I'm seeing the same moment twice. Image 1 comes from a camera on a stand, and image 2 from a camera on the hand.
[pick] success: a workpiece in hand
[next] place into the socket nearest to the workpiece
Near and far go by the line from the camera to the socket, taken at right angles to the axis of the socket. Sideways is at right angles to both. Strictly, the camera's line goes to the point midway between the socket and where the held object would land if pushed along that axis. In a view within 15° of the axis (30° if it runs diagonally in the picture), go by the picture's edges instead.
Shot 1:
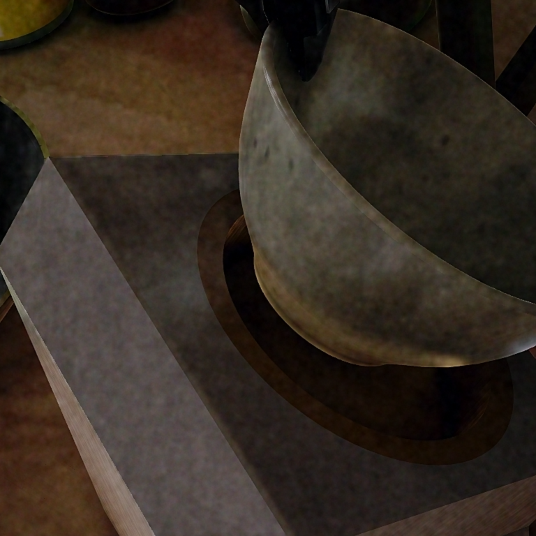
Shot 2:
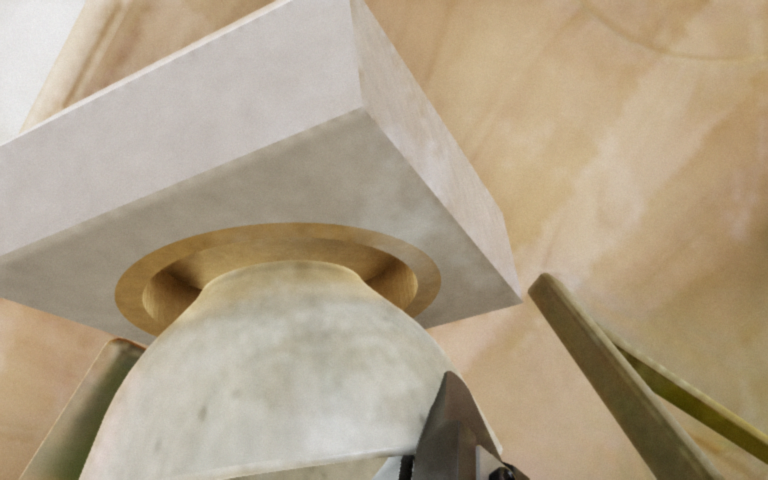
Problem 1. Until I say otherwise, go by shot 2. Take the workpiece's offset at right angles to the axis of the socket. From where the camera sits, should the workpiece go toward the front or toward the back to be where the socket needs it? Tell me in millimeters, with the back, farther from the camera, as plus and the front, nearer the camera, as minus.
+11 mm
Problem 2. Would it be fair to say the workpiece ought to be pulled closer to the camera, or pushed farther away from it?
pushed
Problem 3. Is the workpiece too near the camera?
Yes
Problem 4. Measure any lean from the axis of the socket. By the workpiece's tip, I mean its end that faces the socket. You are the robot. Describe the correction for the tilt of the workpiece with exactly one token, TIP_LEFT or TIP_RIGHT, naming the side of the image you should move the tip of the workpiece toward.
TIP_RIGHT
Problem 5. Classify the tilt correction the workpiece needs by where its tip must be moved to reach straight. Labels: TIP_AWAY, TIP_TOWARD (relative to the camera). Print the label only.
TIP_AWAY
